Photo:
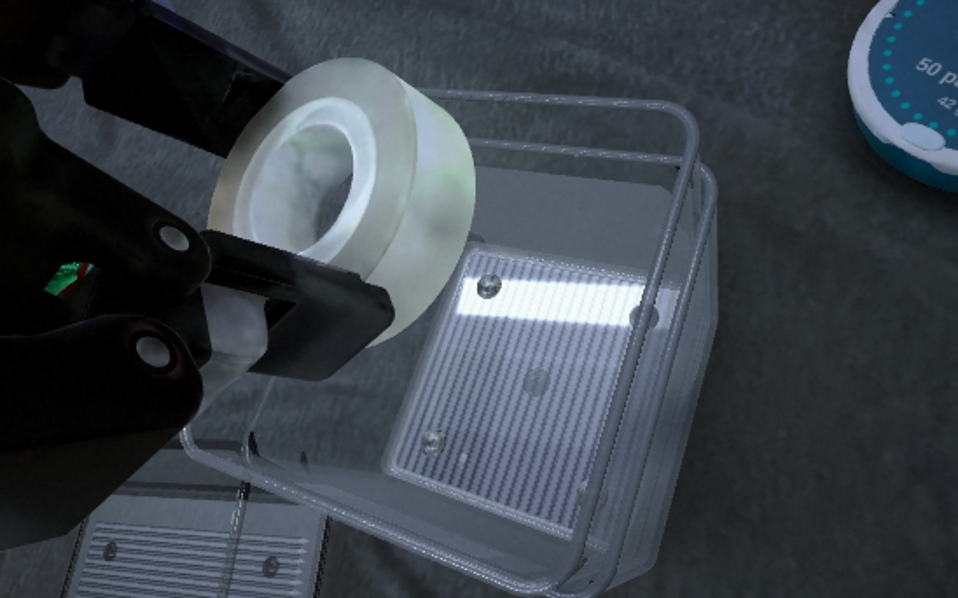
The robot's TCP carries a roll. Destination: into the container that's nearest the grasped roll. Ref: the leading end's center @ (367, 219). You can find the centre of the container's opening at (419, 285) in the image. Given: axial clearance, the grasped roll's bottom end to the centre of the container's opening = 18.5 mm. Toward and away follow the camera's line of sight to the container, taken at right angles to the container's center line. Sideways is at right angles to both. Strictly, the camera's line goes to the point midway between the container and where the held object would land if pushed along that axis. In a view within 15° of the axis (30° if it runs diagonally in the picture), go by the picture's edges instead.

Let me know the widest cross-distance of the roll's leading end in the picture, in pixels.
267

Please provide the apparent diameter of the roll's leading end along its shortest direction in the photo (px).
182

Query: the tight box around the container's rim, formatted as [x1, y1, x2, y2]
[174, 88, 697, 596]

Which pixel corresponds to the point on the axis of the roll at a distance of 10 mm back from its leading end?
(332, 203)

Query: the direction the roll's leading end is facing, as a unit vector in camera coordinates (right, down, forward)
[0.58, 0.29, 0.76]

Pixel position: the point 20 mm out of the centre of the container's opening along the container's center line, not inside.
(372, 246)

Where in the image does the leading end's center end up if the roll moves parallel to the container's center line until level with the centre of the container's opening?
(409, 257)

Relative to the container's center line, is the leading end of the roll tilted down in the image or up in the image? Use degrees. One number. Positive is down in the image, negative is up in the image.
-11

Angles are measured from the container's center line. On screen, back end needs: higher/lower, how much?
Higher, 11°

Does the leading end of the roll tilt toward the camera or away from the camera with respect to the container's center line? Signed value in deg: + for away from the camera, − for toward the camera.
-4

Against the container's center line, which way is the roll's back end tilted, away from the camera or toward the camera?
Away

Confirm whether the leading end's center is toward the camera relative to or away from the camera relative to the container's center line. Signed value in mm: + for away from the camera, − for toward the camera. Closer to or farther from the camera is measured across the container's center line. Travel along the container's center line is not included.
7
